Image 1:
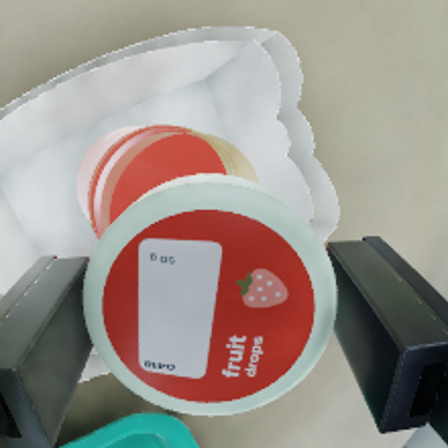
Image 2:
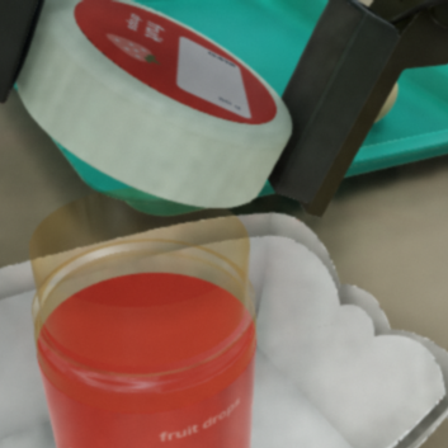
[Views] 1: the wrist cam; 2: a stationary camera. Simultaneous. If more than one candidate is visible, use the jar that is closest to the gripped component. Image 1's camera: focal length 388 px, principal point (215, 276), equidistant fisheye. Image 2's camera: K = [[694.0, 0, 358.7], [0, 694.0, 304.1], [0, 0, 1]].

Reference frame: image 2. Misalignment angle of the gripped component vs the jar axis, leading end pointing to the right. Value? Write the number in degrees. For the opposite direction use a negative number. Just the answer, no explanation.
-25
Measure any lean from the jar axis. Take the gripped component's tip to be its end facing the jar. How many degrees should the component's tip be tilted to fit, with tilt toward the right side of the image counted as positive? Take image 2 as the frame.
25°
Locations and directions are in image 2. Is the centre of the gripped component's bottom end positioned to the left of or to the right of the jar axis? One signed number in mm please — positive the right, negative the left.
3.0
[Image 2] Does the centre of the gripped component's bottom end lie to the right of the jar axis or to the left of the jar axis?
right
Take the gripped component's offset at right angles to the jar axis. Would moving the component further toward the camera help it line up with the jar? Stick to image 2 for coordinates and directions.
Yes
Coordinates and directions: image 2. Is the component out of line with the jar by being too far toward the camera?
No
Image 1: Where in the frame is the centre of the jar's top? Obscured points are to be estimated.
(192, 215)
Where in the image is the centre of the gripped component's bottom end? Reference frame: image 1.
(210, 286)
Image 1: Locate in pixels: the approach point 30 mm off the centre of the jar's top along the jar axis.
(243, 244)
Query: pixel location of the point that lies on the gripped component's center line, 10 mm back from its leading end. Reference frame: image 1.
(209, 302)
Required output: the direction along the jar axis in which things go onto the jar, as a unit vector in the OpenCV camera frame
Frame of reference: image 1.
[-0.42, -0.34, 0.84]
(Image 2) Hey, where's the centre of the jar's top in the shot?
(143, 239)
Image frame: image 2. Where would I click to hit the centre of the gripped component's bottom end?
(149, 130)
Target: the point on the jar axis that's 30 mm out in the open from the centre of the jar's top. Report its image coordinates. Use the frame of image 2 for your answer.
(133, 114)
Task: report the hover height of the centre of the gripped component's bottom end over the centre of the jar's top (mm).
20.0
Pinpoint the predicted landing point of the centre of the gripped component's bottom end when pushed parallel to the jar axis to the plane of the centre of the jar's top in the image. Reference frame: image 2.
(154, 207)
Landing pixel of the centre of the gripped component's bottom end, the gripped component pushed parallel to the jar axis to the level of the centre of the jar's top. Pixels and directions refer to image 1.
(182, 261)
